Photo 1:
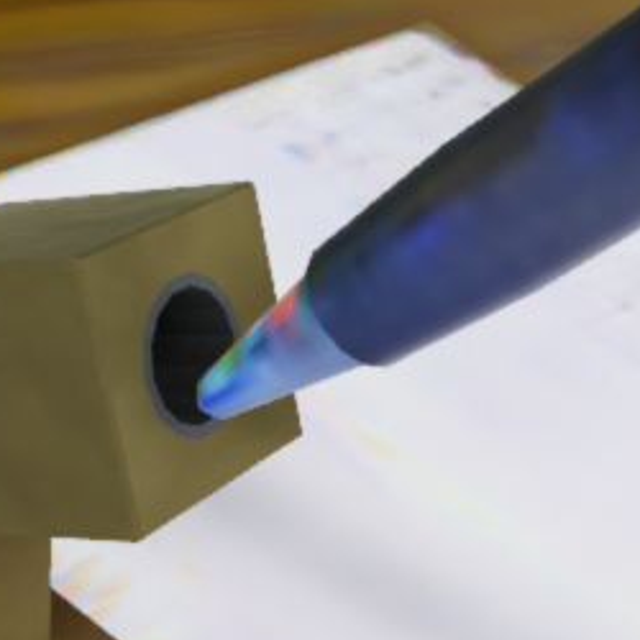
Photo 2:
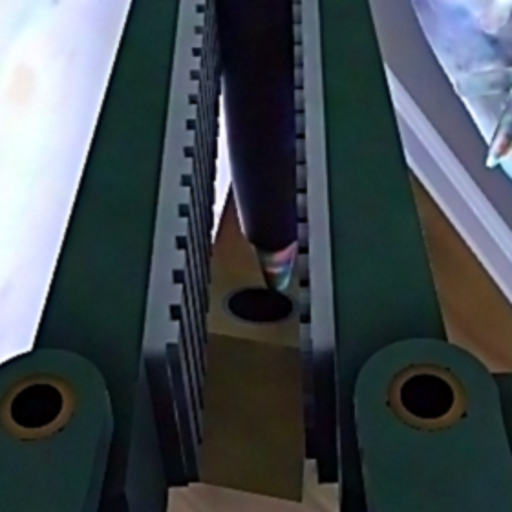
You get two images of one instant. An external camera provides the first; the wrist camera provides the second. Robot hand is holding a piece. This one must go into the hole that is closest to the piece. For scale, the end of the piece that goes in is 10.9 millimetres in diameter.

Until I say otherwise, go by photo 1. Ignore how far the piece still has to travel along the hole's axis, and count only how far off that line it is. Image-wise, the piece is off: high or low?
Low

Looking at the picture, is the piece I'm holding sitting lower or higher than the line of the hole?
lower

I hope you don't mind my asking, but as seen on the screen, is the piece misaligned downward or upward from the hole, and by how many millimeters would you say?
Downward, 4 mm

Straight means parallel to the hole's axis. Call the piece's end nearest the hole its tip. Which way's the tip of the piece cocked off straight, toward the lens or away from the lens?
Away

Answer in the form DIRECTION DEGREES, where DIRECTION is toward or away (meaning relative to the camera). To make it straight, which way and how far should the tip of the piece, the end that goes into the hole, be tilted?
toward 10

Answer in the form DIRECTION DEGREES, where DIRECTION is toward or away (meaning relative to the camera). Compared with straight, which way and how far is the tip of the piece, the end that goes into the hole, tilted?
away 10

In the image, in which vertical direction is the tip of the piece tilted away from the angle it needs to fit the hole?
Down

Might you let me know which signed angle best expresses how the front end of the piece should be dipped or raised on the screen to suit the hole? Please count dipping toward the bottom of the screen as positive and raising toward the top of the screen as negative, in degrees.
-25°

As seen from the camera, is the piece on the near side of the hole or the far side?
near
